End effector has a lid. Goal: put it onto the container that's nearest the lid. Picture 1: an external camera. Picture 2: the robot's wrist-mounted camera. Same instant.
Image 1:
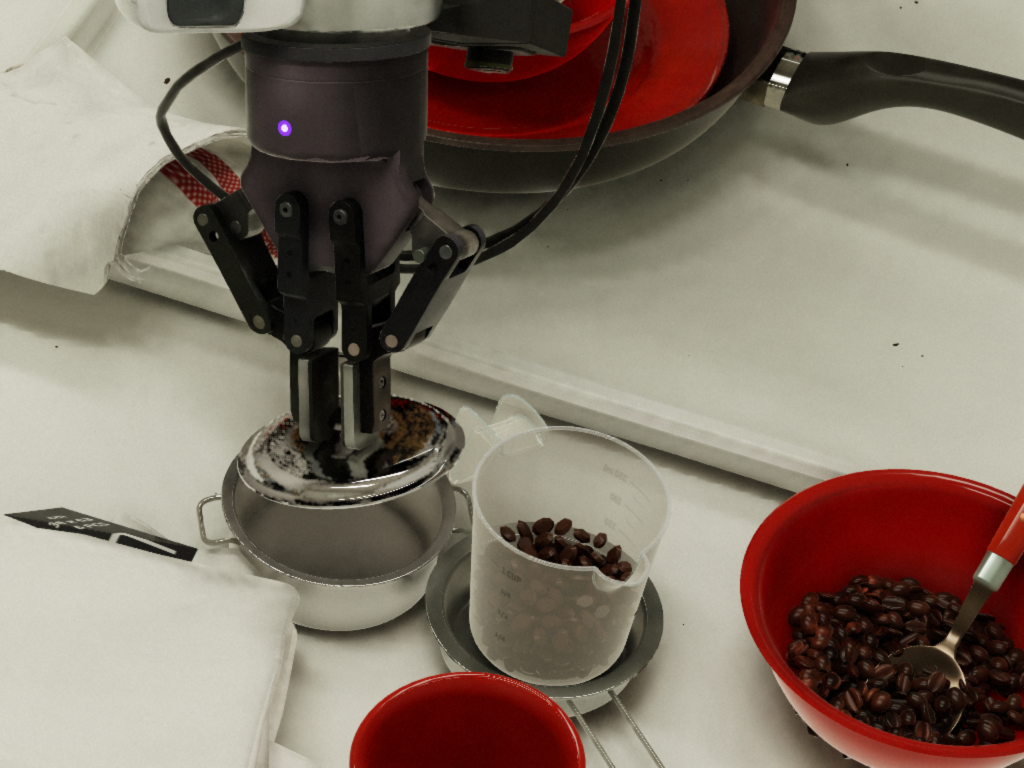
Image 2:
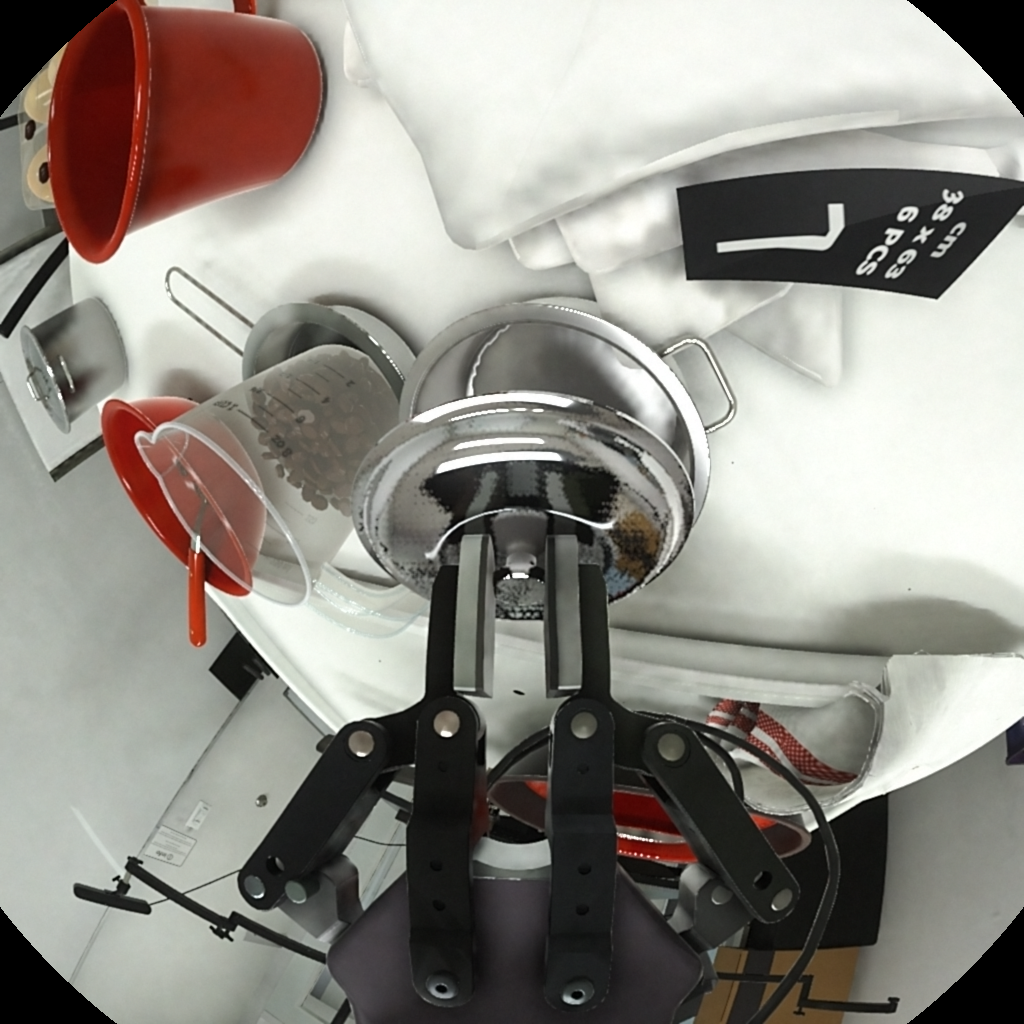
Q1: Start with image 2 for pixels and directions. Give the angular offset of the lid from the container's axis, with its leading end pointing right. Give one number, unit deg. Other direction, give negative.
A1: -20
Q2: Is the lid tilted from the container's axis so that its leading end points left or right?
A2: left
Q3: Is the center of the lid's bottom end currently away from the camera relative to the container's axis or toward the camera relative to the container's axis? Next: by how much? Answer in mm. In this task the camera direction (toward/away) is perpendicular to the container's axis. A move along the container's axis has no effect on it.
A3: 8 mm away
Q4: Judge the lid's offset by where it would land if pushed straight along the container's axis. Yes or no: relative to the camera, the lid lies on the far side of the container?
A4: Yes
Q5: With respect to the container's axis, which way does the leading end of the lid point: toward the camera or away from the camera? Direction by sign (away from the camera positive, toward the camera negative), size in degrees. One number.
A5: -2
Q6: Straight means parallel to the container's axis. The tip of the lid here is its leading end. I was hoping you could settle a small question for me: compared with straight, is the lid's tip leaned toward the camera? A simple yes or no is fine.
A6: Yes
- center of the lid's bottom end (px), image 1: (351, 452)
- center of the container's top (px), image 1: (339, 500)
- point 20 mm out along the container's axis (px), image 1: (343, 467)
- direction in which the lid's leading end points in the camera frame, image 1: [0.10, 0.88, 0.46]
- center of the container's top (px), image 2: (541, 467)
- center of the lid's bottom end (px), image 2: (521, 535)
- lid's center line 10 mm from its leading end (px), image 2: (521, 564)
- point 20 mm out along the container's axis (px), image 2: (518, 508)
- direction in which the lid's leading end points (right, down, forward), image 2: [0.03, -0.76, 0.65]
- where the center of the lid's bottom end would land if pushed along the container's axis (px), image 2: (543, 491)
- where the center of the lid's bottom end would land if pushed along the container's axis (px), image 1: (347, 487)
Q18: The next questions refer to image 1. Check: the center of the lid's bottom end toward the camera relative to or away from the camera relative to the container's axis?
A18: away
